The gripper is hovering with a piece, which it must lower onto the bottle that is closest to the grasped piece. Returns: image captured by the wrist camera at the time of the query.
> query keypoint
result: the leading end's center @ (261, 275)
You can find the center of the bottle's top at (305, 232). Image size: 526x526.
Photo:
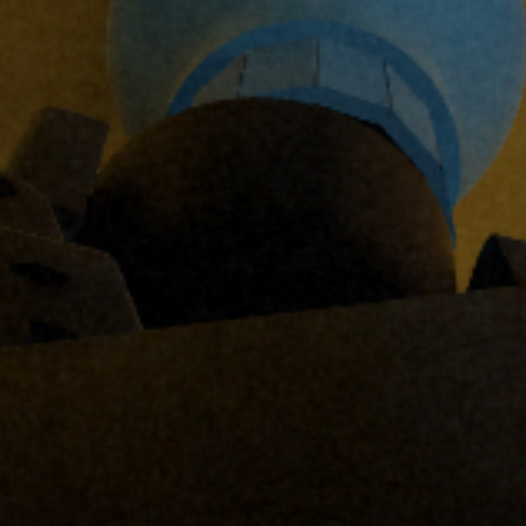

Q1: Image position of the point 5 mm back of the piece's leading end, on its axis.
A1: (258, 300)
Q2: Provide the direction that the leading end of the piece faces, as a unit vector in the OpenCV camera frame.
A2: [-0.03, -0.36, 0.93]
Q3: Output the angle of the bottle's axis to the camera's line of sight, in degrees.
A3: 18
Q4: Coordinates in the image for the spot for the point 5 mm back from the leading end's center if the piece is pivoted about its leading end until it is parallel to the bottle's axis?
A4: (259, 293)
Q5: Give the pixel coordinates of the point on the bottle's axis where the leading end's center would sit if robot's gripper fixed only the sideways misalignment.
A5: (303, 281)
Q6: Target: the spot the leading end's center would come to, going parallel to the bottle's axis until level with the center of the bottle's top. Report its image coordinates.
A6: (266, 227)
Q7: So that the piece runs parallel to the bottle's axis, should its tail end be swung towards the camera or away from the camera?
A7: Towards
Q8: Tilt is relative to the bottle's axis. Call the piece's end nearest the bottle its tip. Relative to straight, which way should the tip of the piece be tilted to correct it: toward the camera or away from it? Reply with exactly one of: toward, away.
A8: away
